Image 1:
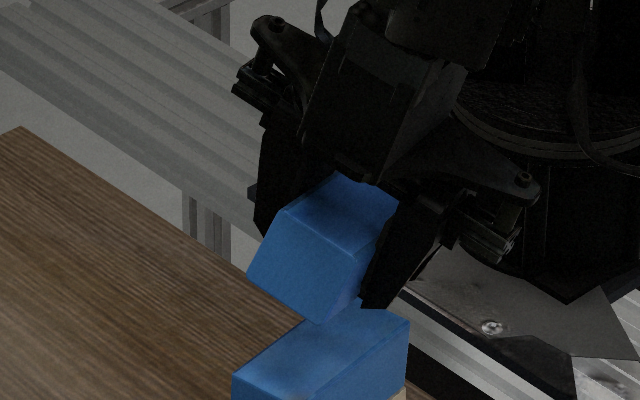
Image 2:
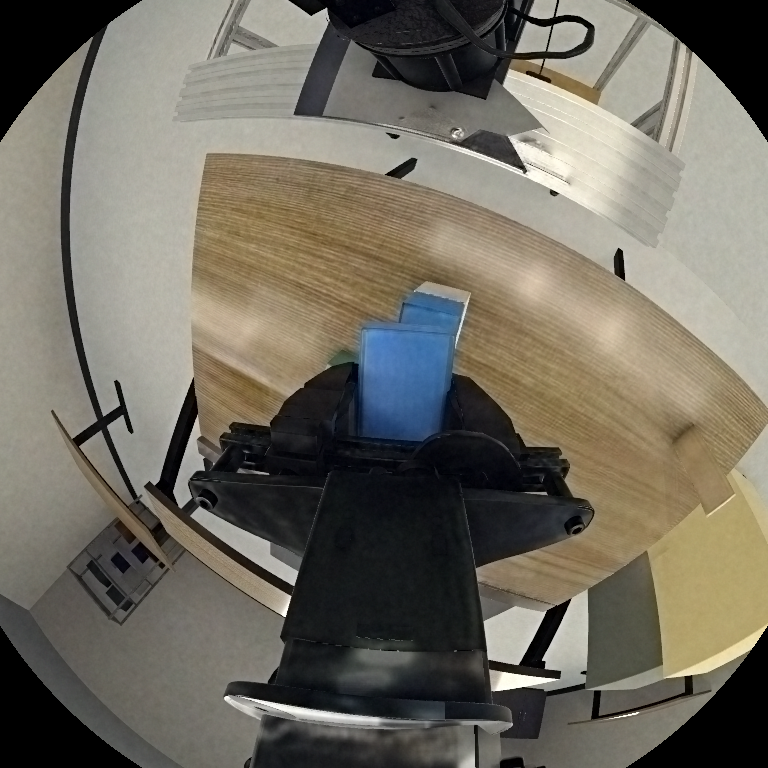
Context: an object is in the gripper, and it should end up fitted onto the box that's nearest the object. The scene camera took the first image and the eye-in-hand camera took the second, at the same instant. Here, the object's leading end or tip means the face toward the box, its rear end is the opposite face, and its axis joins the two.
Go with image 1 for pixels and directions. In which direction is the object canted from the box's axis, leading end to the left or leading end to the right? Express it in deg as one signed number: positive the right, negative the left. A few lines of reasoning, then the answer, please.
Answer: Leading end at (323, 271)
20 mm back along its center line: (347, 223)
If it were straight, that would be at (325, 221)
The difference has a component of 22.4 px to the right
At about 3.13 px/mm, that's 22.4 / 3.13 = 7.2 mm
Its rear end leans asin(7.2 / 20) = 21° that way, so its leading end points to the left
So: -21
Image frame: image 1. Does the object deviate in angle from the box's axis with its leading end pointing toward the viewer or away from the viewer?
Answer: toward
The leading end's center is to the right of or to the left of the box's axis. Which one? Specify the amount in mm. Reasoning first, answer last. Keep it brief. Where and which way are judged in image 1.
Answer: Leading end at (323, 271), box at (322, 345)
Gap along the axis ≈ 31.2 mm
Pushed straight on, it lands at (321, 346)
Its miss has a component of 0.8 px to the left
Scale that way ≈ 3.01 px/mm
Offset = 0.8 / 3.01 = 0.3 mm
So: 0.3 mm left
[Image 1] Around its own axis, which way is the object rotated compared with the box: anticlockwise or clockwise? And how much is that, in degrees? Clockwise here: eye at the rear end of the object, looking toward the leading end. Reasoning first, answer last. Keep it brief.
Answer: Across its leading end, its midline runs from (287, 246) to (360, 296)
Matched to the box, that would run from (290, 244) to (357, 298)
So it's rolled about 9° anticlockwise
So: 9° anticlockwise
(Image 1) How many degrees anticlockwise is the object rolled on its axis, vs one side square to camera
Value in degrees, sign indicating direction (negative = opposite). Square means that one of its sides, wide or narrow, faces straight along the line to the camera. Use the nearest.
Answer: -15
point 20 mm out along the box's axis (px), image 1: (323, 298)
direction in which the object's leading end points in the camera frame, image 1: [-0.38, 0.78, 0.50]
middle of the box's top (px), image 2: (417, 364)
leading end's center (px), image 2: (398, 395)
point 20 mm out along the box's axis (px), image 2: (406, 382)
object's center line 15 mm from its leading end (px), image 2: (398, 408)
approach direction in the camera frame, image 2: [0.34, -0.45, 0.83]
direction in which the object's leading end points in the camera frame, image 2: [0.04, -0.28, 0.96]
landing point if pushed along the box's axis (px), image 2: (417, 365)
